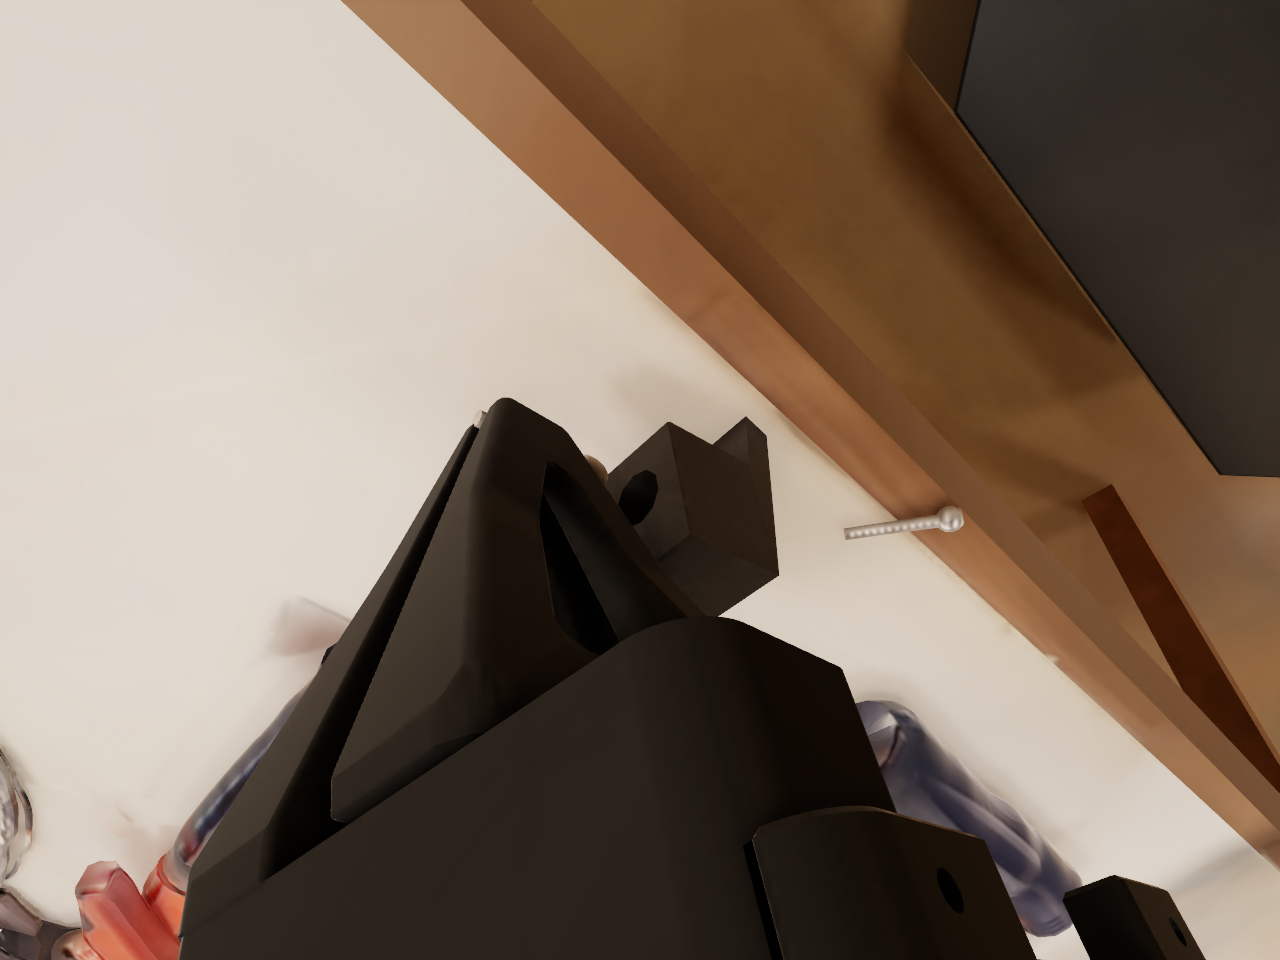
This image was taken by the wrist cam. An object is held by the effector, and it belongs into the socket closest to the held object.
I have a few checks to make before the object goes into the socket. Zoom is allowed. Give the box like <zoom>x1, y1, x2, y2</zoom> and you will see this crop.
<zoom>560, 420, 670, 530</zoom>
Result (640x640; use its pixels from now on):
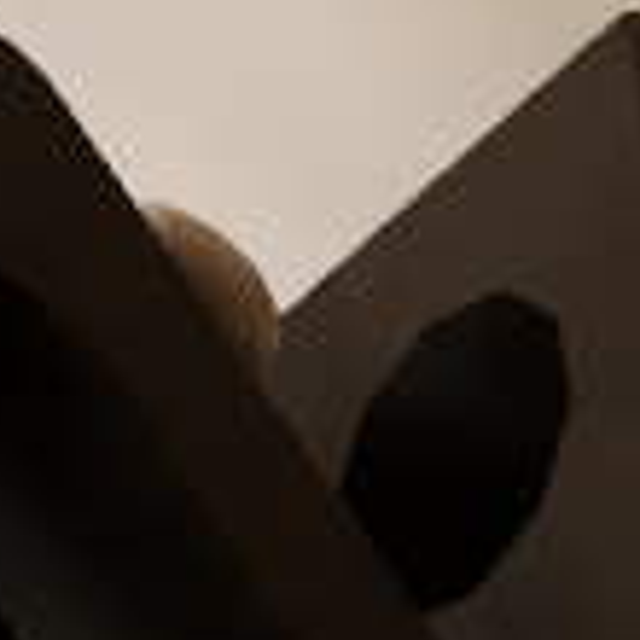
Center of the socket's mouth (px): [449, 456]
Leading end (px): [241, 354]
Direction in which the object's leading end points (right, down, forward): [0.75, 0.38, 0.55]
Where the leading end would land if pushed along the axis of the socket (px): [405, 430]
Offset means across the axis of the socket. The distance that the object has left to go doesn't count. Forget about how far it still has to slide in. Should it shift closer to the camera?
Yes
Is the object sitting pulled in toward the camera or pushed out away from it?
Pushed out away from the camera, 3 mm.
